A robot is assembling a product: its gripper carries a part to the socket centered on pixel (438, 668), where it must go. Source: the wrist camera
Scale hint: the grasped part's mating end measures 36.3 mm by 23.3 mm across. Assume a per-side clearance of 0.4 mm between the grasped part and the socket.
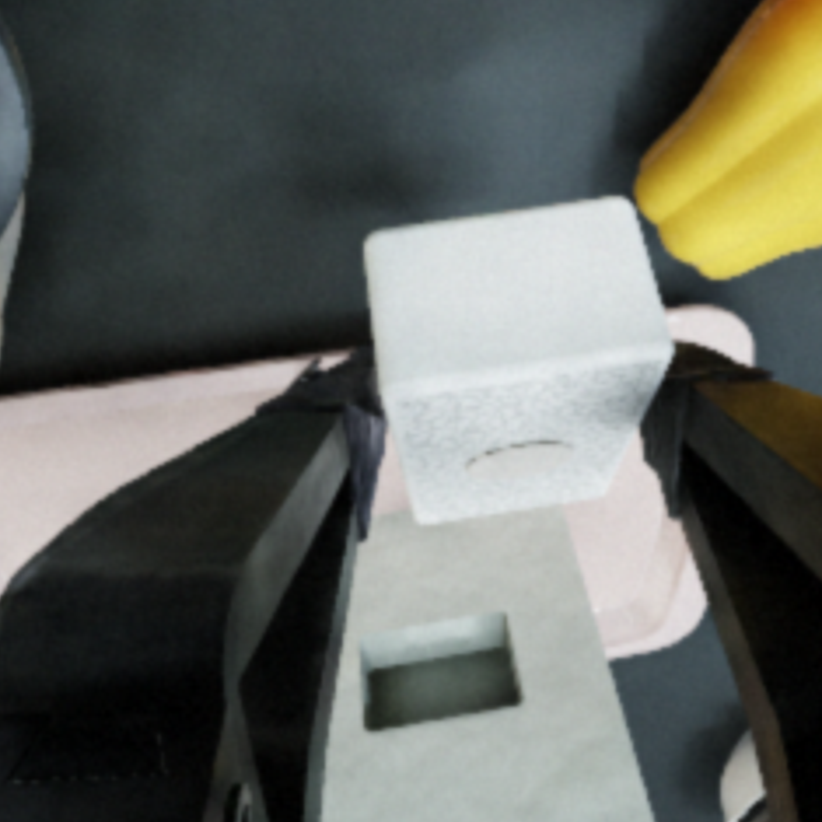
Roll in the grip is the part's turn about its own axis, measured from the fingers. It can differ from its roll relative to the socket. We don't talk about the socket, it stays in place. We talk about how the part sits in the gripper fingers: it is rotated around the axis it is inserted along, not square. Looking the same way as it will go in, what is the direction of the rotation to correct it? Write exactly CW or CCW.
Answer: CW
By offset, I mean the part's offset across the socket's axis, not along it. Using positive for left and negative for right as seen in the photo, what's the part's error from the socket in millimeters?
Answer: -18.8 mm
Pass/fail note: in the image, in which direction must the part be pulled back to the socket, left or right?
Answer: Left
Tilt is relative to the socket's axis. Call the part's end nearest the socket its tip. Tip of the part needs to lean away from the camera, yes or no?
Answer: No
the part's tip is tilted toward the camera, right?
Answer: no
